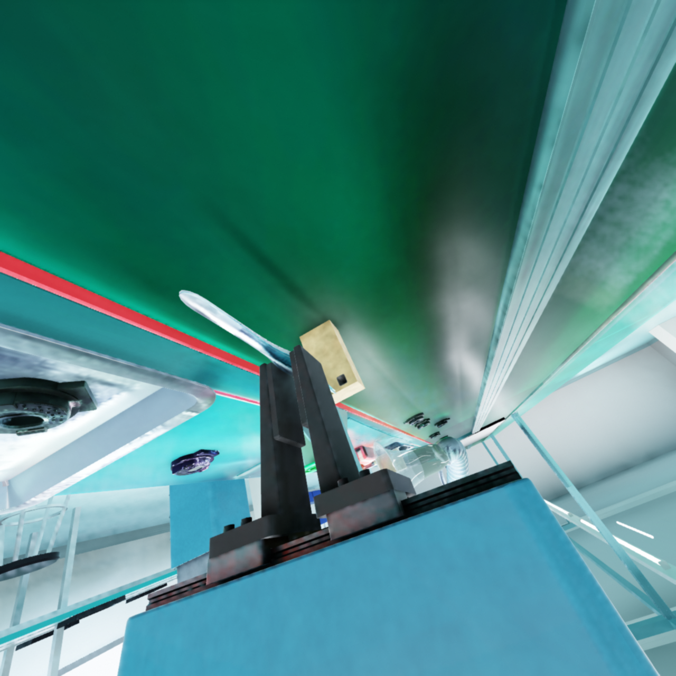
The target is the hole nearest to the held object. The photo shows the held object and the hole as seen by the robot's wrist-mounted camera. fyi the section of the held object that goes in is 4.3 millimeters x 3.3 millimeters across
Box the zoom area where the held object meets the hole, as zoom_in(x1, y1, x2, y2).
zoom_in(300, 350, 400, 450)
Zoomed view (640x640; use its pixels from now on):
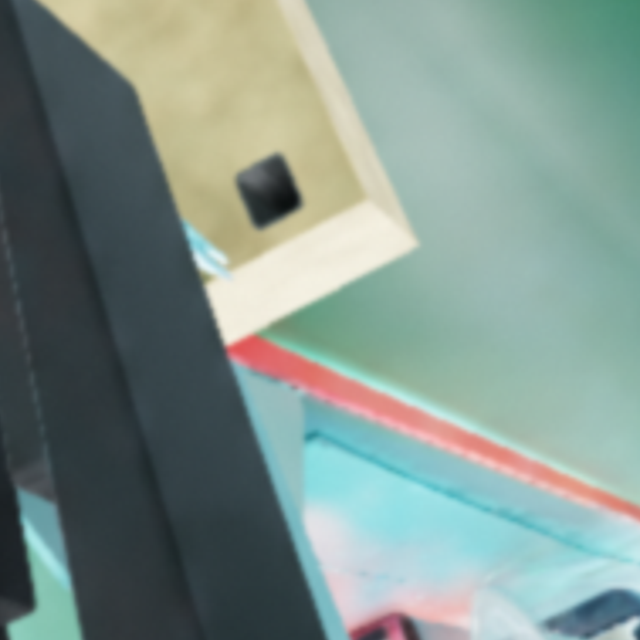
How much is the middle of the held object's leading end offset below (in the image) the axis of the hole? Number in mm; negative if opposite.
9
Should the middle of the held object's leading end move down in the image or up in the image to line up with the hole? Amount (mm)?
Up, 9 mm
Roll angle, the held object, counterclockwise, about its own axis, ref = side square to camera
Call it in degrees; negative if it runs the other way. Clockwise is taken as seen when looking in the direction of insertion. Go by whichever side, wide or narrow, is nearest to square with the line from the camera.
-35
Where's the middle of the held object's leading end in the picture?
(228, 269)
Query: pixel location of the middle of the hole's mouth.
(268, 191)
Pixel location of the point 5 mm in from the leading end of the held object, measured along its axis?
(209, 256)
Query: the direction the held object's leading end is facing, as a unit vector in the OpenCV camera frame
[0.42, 0.44, 0.80]
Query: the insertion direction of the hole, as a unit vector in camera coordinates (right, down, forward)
[0.36, 0.41, 0.84]
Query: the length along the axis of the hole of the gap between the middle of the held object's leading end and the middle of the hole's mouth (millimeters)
2 mm
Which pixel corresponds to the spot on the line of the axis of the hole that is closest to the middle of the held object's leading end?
(263, 187)
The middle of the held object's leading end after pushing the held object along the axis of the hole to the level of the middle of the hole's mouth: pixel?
(233, 272)
